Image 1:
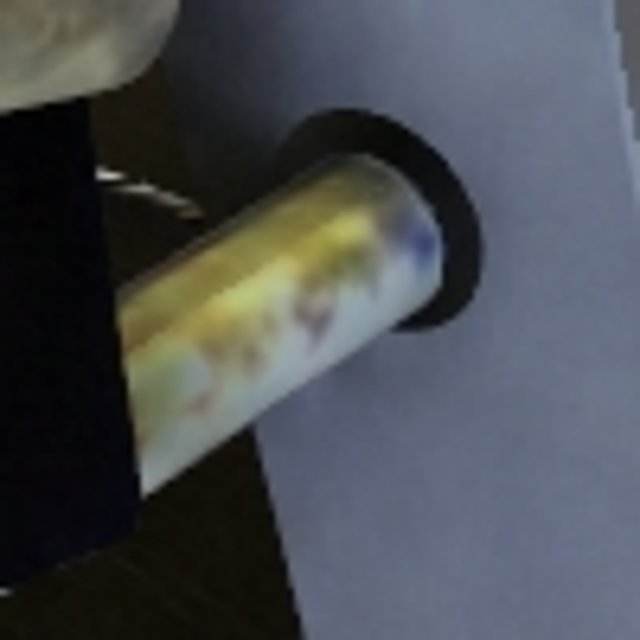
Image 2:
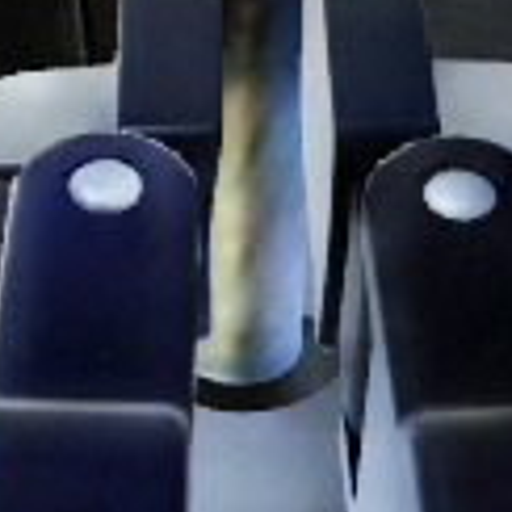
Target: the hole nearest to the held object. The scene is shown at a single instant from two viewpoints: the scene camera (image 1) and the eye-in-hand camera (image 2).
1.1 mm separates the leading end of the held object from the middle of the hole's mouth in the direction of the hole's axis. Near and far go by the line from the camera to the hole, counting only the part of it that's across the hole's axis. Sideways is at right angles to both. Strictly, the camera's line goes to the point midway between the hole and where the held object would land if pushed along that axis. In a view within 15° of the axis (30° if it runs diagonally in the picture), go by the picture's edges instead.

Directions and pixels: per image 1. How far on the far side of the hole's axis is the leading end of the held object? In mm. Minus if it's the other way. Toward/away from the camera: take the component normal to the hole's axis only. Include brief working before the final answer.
Image 1: leading end at (386, 224), hole at (375, 221)
Image 2: leading end at (237, 356), hole at (257, 360)
Let g be the gap along the axis, d the offset away from image 1's camera, and s the offset downward in image 1
s ≈ 0.6 mm
In image 1 it looks -0.4 mm out along the axis: 0.69 g + 0.72 d = -0.4
In image 2 it looks -1.7 mm across the axis (right is positive): 0.88 d - 0.48 s = -1.7
Solving: g = 1.1 mm, d = -1.6 mm
Final answer: -1.6

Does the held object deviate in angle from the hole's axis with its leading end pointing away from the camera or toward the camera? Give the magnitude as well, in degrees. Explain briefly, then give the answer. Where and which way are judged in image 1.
If it were straight, the held object would be seen about 44° from end-on
It's seen about 52° from end-on
Its tail end leans 52 - 44 = 8° away from the camera, so its leading end points toward the camera
Final answer: toward, 8°

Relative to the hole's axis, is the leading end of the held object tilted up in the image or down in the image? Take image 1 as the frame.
down

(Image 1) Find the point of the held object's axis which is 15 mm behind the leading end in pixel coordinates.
(223, 331)

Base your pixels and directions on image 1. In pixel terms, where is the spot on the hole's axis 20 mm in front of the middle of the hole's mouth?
(199, 372)

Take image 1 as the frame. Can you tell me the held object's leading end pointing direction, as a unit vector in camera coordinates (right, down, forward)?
[0.69, -0.45, 0.57]

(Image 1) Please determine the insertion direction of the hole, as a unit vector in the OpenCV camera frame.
[0.56, -0.47, 0.68]

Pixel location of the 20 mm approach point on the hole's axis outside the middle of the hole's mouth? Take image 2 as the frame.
(226, 177)

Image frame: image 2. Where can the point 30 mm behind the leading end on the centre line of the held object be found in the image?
(249, 70)

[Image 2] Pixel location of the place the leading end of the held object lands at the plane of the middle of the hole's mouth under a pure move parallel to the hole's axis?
(239, 365)

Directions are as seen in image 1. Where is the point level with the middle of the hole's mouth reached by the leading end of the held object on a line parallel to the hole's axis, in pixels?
(394, 216)
